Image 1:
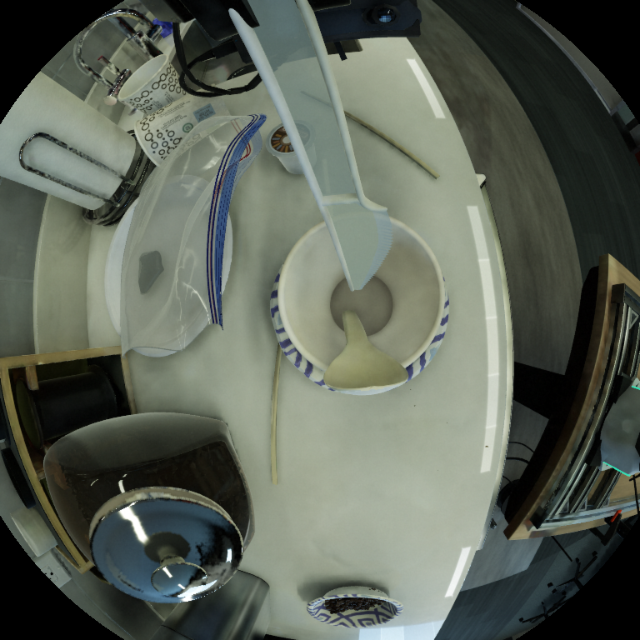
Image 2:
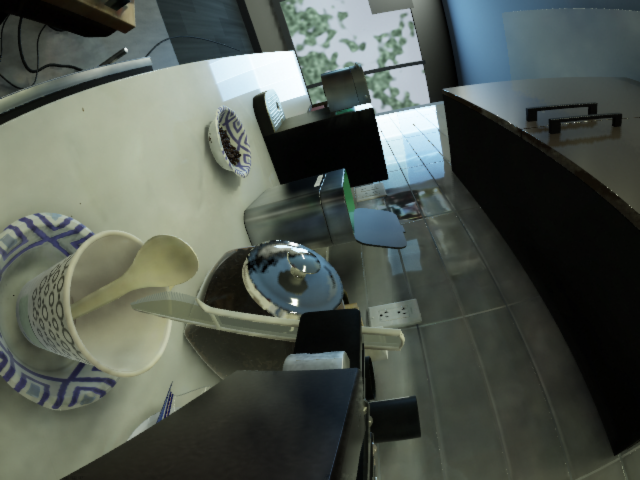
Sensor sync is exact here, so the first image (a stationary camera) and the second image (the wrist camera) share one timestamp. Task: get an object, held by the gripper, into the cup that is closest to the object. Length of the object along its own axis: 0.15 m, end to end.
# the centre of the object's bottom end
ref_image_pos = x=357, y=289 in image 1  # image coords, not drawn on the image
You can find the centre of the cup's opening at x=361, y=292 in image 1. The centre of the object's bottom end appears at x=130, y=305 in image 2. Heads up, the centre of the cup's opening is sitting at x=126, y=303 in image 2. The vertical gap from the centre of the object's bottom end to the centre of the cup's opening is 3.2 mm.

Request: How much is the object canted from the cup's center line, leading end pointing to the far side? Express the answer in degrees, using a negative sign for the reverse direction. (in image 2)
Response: +8
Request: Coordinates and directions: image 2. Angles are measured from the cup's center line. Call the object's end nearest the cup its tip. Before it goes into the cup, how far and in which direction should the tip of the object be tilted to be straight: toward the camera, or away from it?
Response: 8° toward the camera
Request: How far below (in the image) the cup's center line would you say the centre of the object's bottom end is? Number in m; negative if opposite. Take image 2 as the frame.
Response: +0.0019
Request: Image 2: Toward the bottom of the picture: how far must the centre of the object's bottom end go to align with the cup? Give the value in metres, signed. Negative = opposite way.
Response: -0.0019
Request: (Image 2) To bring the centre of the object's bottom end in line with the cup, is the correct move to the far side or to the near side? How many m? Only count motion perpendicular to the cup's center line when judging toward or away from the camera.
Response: 0.0002 m to the near side
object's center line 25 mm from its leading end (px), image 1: x=350, y=268
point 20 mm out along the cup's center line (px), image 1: x=361, y=287
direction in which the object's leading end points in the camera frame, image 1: [0.24, 0.23, 0.94]
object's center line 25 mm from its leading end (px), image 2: x=156, y=312
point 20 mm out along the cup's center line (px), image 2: x=149, y=300
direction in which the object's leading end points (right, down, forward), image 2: [-0.94, 0.00, 0.35]
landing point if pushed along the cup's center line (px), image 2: x=127, y=306
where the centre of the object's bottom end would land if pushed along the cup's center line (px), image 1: x=357, y=290
